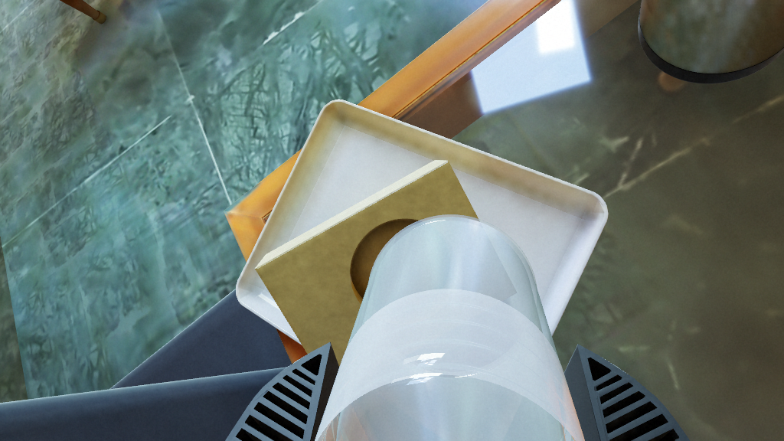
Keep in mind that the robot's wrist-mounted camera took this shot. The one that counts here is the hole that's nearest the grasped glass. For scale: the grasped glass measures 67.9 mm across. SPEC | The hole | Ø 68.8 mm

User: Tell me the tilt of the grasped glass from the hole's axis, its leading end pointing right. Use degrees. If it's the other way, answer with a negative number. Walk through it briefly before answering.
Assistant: Leading end at [450, 297]
50 mm back along its center line: [449, 345]
If it were straight, that would be at [486, 342]
The difference has a component of 35.8 px left
At about 3.21 px/mm, that's 35.8 / 3.21 = 11.2 mm
Its tail end leans asin(11.2 / 50) = 13° that way, so its leading end points right
Answer: 13
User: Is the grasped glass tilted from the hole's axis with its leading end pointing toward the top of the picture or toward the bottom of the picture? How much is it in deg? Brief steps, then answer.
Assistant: Leading end at [450, 297]
50 mm back along its center line: [449, 345]
If it were straight, that would be at [486, 342]
The difference has a component of 2.5 px toward the bottom of the picture
At about 3.14 px/mm, that's 2.5 / 3.14 = 0.8 mm
Its tail end leans asin(0.8 / 50) = 1° that way, so its leading end points toward the top of the picture
Answer: Up, 1 degree
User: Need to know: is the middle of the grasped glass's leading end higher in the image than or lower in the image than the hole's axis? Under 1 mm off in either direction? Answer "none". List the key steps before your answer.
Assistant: Leading end at [450, 297], hole at [404, 272]
Gap along the axis ≈ 114.9 mm
Pushed straight in, it lands at [411, 246]
Its miss has a component of 25.3 px toward the top of the picture
Scale that way ≈ 1.55 px/mm
Offset = 25.3 / 1.55 = 16.3 mm
Answer: Higher
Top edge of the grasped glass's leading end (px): [452, 214]
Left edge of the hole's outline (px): [349, 273]
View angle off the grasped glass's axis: 17 degrees
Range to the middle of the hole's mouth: 31.8 cm
